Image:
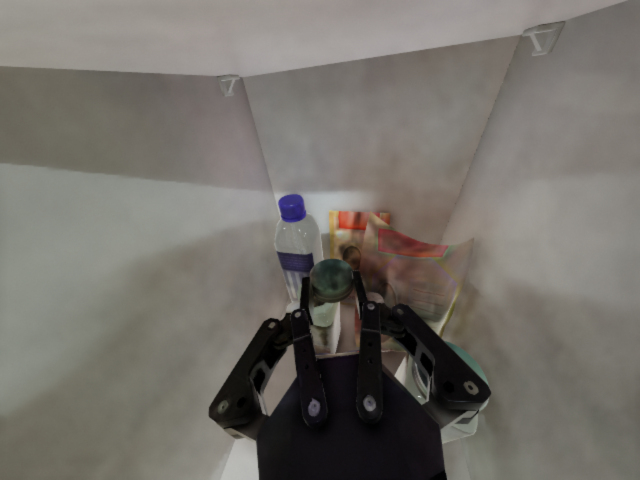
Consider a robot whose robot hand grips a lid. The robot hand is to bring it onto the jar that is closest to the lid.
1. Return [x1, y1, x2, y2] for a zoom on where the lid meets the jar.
[280, 230, 420, 370]
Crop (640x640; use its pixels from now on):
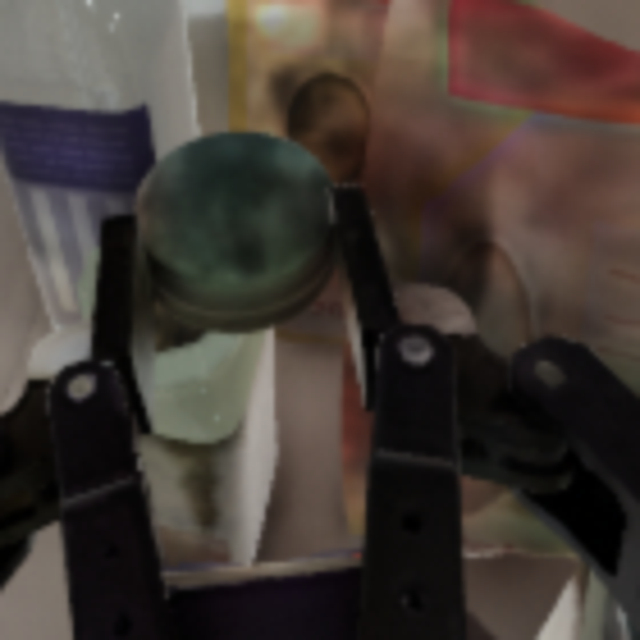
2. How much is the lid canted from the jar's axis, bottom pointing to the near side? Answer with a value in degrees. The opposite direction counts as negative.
2
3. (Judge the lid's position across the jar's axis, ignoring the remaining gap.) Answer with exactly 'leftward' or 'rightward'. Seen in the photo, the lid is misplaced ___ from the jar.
rightward
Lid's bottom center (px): (237, 247)
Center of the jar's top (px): (159, 283)
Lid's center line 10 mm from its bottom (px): (234, 217)
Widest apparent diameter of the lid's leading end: 197 px
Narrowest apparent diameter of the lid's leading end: 158 px
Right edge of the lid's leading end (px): (336, 233)
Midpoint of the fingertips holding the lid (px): (236, 233)
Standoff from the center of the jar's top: 10 mm
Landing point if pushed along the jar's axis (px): (240, 275)
